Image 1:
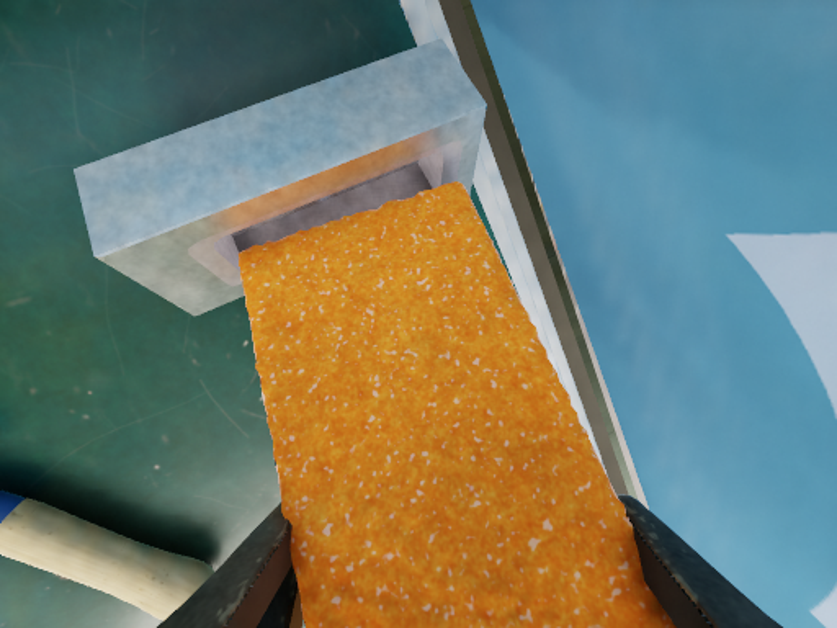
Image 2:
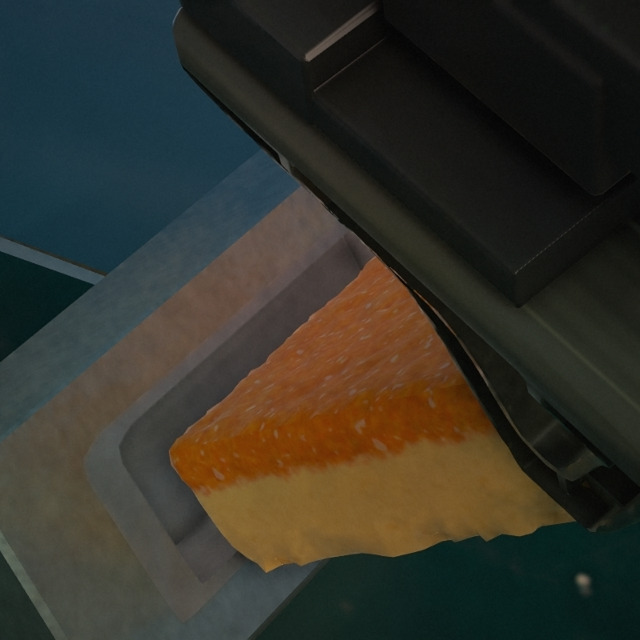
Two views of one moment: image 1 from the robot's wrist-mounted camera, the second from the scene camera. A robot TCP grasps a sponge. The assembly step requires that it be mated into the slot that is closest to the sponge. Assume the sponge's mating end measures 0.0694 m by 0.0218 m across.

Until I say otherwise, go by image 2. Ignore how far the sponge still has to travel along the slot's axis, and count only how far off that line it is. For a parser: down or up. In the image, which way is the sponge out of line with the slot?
down
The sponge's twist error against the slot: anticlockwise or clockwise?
The twist error is anticlockwise.
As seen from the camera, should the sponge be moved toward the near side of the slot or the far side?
near
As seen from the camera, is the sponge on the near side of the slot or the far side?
far
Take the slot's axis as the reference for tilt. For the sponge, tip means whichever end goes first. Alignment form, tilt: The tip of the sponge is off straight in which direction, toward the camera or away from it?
The tip is off straight by 8° away from the camera.
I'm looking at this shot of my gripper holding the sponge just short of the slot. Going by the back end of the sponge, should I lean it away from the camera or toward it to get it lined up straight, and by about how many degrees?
Away from the camera, 8°
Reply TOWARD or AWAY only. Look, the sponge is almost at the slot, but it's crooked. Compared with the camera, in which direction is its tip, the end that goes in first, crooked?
AWAY
